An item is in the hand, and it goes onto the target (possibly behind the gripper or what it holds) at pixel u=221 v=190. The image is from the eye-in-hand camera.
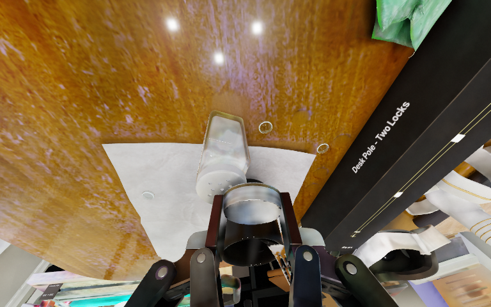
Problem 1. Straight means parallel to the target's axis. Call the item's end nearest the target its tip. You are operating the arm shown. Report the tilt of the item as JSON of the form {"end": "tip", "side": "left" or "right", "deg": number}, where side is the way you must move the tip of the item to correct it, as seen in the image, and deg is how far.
{"end": "tip", "side": "left", "deg": 5}

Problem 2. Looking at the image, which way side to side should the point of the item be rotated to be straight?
Left

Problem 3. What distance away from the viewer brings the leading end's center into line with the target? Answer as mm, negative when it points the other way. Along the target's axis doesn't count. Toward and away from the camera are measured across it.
-1.0

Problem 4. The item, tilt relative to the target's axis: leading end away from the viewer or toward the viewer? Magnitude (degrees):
toward, 11°

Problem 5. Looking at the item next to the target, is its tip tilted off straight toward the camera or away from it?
Its tip is tilted off toward the camera.
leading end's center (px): (252, 198)
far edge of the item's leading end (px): (251, 210)
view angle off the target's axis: 49°
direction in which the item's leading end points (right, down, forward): [-0.01, -0.74, 0.68]
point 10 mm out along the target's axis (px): (221, 200)
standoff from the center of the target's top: 8.8 mm
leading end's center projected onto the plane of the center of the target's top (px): (250, 189)
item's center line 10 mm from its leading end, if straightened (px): (253, 209)
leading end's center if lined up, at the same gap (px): (221, 199)
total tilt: 12°
